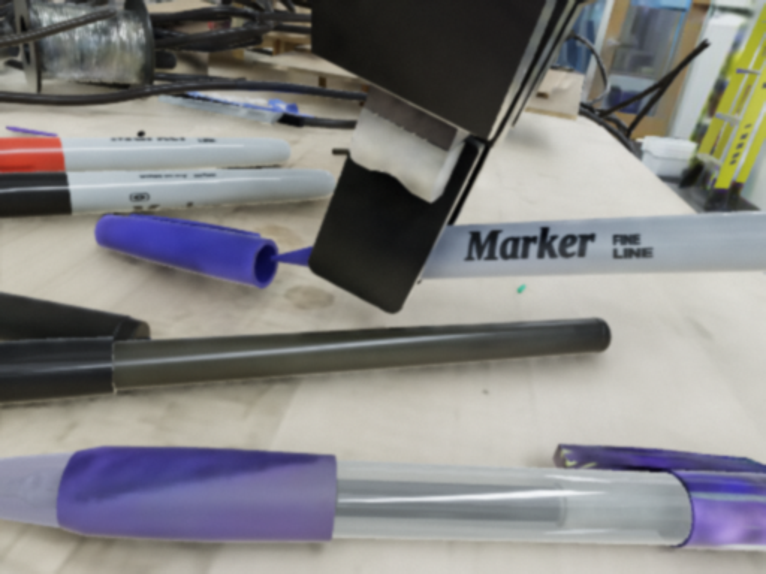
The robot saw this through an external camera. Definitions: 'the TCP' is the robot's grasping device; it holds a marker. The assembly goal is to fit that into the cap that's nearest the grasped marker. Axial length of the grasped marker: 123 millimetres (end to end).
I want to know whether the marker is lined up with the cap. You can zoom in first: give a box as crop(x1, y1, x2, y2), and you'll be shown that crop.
crop(180, 160, 330, 310)
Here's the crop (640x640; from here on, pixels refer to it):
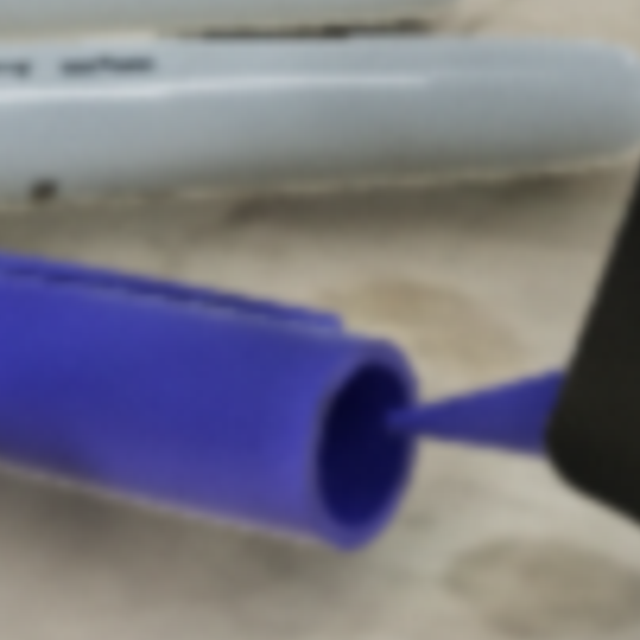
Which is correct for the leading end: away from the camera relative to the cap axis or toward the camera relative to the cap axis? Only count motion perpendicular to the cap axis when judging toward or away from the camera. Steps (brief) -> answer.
Leading end at (387, 423), cap at (365, 445)
Gap along the axis ≈ 2.3 mm
Pushed straight in, it lands at (352, 415)
Its miss has a component of 18.5 px toward the camera
Scale that way ≈ 9.61 px/mm
Offset = 18.5 / 9.61 = 1.9 mm
=> Toward
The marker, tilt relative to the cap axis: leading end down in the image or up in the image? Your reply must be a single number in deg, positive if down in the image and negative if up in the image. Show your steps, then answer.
Leading end at (387, 423)
10 mm back along its center line: (553, 417)
If it were straight, that would be at (550, 456)
The difference has a component of 38.9 px up in the image
At about 19.07 px/mm, that's 38.9 / 19.07 = 2.0 mm
Its rear end leans asin(2.0 / 10) = 12° that way, so its leading end points down in the image
=> 12
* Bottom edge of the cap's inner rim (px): (348, 529)
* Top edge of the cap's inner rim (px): (381, 360)
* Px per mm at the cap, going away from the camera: 9.5
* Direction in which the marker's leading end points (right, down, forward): [-0.94, 0.02, 0.33]
